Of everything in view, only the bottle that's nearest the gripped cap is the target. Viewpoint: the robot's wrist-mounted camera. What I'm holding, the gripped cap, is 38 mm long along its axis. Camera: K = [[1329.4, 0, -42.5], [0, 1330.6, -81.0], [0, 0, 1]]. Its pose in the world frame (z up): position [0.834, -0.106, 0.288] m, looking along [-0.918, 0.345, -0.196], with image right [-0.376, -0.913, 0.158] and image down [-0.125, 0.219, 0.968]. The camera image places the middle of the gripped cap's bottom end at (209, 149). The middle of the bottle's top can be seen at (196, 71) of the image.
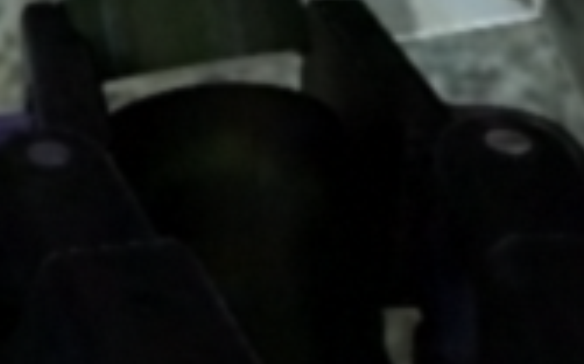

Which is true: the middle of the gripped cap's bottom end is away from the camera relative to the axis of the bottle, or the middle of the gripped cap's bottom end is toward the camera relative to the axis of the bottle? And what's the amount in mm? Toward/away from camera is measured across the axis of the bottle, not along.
Can't tell exactly from this view: probably between 8 mm toward and 23 mm away. I'd look again from closer, or from another side.
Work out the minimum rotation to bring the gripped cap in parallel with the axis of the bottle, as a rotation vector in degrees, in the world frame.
[-3, -27, 0]
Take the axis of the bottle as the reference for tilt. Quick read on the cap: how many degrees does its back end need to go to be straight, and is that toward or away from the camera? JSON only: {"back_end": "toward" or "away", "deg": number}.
{"back_end": "away", "deg": 27}
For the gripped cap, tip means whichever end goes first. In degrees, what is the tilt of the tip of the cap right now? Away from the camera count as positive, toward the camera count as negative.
+27°
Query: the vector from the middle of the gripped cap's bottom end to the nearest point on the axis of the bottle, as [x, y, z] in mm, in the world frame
[-0.2, -0.1, 0.0]
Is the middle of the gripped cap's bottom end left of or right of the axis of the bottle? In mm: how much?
0 mm
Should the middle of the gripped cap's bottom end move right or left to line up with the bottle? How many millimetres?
0 mm
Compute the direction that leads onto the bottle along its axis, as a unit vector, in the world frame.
[0.00, 0.00, -1.00]
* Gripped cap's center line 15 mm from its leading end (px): (227, 271)
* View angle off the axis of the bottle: 87°
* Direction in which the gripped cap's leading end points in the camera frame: [-0.02, -0.79, 0.61]
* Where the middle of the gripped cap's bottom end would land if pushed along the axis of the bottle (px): (194, 72)
